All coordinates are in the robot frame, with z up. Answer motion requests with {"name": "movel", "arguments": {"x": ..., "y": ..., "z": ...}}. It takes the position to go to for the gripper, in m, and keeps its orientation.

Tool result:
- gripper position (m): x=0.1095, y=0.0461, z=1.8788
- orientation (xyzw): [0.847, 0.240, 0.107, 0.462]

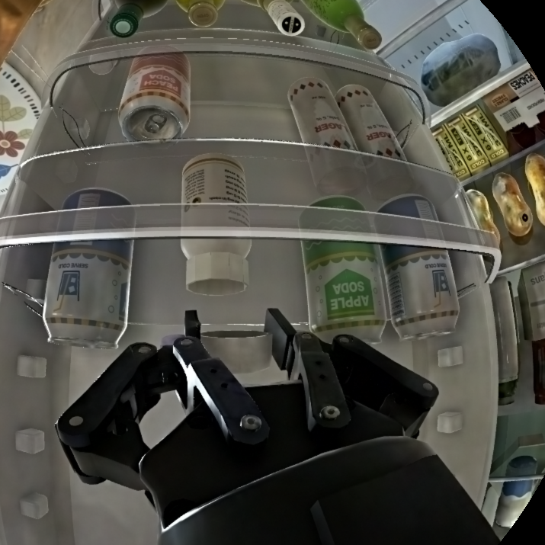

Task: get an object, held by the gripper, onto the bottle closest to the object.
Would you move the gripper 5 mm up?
{"name": "movel", "arguments": {"x": 0.1095, "y": 0.0461, "z": 1.8838}}
